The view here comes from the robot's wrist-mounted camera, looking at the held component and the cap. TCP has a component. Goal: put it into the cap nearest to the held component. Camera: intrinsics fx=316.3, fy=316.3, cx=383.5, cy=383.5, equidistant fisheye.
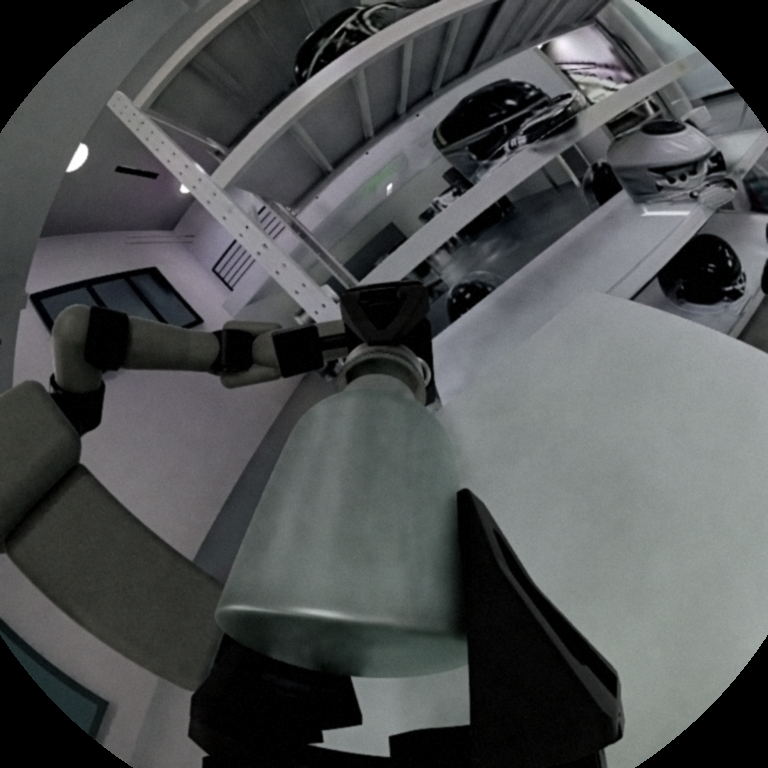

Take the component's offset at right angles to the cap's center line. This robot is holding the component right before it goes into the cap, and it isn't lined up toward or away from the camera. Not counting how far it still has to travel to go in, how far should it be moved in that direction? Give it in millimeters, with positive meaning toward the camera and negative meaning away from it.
+3.4 mm
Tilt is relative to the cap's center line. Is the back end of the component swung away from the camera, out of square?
Yes
